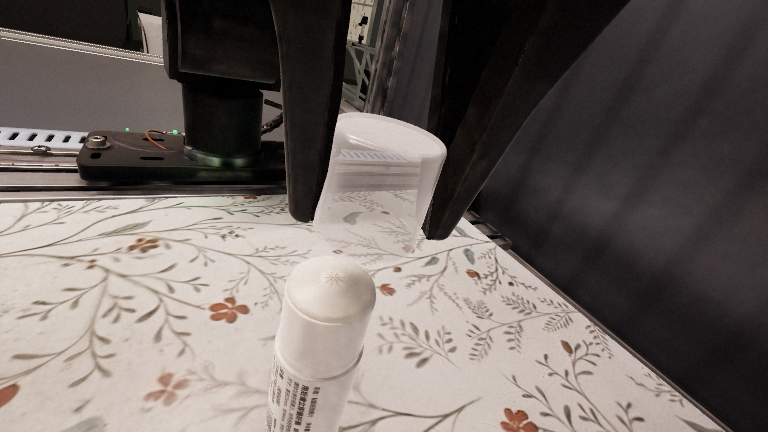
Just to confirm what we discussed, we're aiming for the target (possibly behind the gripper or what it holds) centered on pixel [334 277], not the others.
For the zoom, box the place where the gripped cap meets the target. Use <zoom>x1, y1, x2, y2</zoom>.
<zoom>230, 120, 470, 360</zoom>
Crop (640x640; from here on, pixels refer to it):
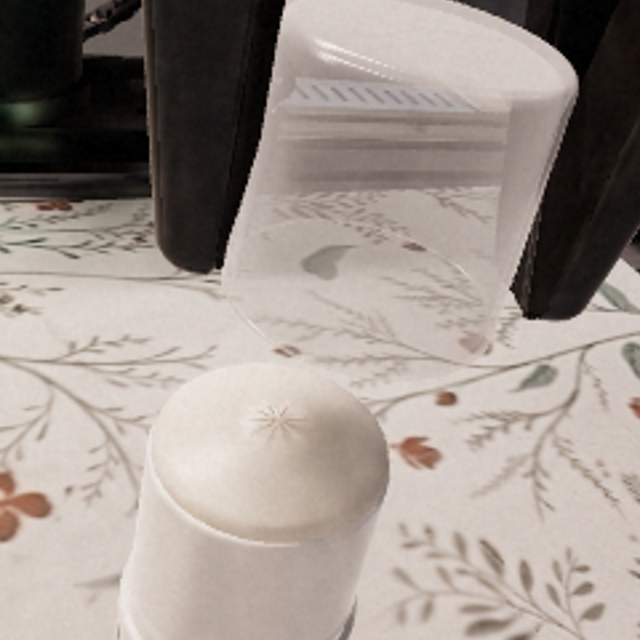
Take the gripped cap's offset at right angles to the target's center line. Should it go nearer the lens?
Yes
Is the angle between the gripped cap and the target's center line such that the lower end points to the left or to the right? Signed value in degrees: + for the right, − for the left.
0
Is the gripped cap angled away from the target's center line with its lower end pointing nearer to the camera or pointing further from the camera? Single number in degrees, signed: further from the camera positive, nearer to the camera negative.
+1
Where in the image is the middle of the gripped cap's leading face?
(361, 290)
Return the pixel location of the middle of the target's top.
(279, 420)
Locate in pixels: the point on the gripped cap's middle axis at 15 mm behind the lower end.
(399, 147)
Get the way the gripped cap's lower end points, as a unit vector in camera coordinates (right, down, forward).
[-0.25, 0.83, 0.50]
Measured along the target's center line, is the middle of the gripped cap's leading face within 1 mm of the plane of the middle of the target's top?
no
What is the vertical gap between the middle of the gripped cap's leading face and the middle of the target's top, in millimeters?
12.6
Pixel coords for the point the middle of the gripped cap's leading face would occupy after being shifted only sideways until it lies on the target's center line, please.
(303, 312)
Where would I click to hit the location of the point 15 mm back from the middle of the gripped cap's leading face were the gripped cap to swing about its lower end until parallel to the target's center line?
(398, 145)
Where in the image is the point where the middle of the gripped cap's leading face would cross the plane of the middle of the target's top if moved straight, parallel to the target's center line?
(334, 393)
